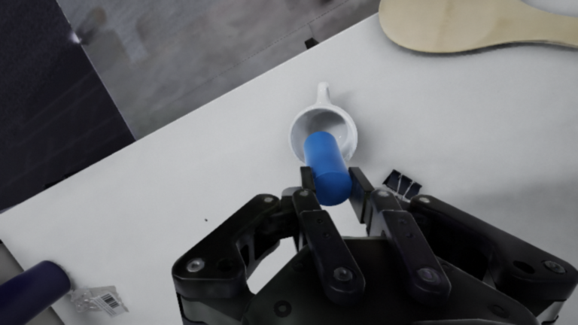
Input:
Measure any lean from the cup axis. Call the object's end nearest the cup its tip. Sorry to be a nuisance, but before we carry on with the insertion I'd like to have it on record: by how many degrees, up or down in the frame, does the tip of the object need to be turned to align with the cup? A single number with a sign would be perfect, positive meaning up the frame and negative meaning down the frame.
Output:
-11.7°
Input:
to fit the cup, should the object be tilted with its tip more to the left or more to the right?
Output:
right
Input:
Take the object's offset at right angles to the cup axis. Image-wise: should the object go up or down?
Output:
Up
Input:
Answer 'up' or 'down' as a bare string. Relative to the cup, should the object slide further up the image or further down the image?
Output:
up
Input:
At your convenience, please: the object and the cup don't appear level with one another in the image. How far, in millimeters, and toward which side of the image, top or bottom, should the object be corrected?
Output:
Toward the top, 3 mm
